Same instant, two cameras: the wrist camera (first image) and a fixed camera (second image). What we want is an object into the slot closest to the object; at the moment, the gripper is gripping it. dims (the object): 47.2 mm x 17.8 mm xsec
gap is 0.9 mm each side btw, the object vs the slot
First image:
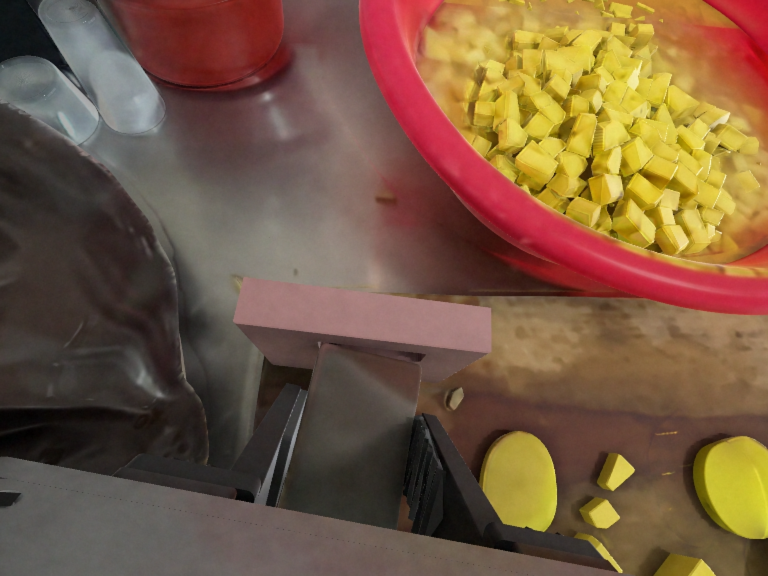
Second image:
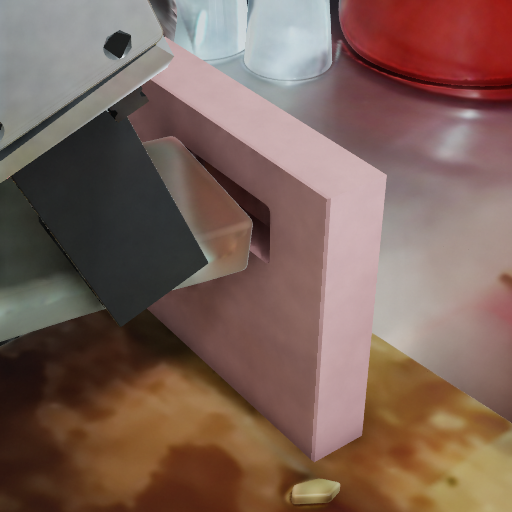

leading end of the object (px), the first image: [370, 356]
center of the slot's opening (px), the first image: [371, 352]
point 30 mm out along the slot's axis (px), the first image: [364, 420]
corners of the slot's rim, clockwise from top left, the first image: [317, 341], [427, 354], [419, 362], [319, 350]
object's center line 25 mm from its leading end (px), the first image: [359, 412]
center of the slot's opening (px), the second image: [219, 199]
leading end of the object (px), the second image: [212, 200]
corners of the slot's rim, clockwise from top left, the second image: [172, 136], [270, 208], [269, 265], [173, 191]
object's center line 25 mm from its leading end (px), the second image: [136, 220]
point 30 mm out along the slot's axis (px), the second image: [132, 233]
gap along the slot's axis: 2.2 mm
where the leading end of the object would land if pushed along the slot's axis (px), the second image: [218, 197]
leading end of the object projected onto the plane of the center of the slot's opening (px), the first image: [371, 352]
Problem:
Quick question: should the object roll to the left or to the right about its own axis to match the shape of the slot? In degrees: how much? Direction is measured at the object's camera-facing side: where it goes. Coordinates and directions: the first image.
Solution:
7.1 degrees left
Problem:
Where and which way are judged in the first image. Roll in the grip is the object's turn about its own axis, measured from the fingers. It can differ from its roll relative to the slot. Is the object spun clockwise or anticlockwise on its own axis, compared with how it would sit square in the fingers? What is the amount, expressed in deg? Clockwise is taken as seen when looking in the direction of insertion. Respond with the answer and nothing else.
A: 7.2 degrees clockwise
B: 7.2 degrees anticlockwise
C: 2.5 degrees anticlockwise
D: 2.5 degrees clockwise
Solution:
D
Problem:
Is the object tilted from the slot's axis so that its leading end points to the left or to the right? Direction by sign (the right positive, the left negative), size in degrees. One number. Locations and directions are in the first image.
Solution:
5.2
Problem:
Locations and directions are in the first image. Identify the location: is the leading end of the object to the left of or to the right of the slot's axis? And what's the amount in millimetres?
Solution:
0.2 mm left
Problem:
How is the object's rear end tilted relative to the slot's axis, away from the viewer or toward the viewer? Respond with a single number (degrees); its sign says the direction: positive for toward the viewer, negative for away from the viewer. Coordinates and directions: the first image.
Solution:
3.2
